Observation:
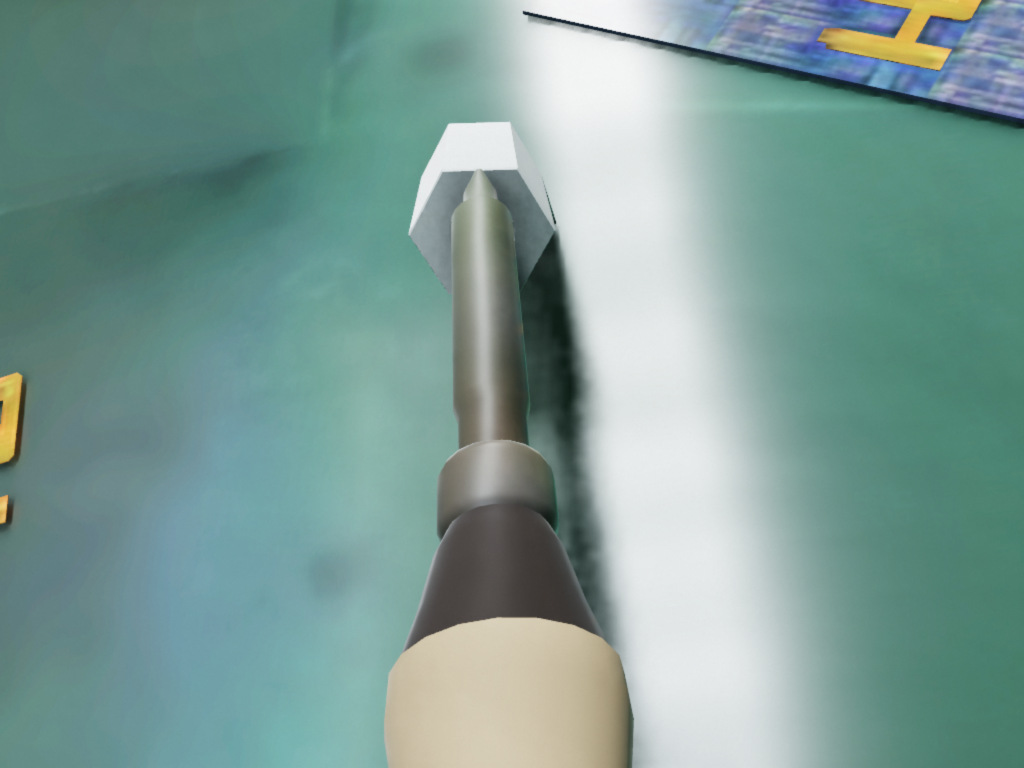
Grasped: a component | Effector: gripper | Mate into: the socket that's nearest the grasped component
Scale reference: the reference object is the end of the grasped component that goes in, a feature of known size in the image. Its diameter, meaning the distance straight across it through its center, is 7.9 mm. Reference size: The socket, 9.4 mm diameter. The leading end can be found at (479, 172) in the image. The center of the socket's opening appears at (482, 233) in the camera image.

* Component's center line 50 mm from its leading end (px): (493, 435)
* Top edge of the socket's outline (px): (481, 200)
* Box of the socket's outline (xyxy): [449, 200, 515, 264]
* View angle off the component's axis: 32°
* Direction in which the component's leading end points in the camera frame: [-0.05, -0.69, 0.72]
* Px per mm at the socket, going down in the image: 6.8
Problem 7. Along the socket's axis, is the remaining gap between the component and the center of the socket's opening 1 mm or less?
Yes
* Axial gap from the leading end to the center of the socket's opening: 0.9 mm
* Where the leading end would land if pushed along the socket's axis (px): (479, 170)
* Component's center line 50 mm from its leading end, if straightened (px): (480, 289)
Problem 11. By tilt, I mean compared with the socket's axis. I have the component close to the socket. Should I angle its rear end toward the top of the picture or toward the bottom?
Top
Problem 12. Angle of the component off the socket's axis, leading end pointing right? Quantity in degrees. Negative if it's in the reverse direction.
-1
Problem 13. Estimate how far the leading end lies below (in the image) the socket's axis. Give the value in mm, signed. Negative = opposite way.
-8.9
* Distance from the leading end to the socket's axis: 8.9 mm
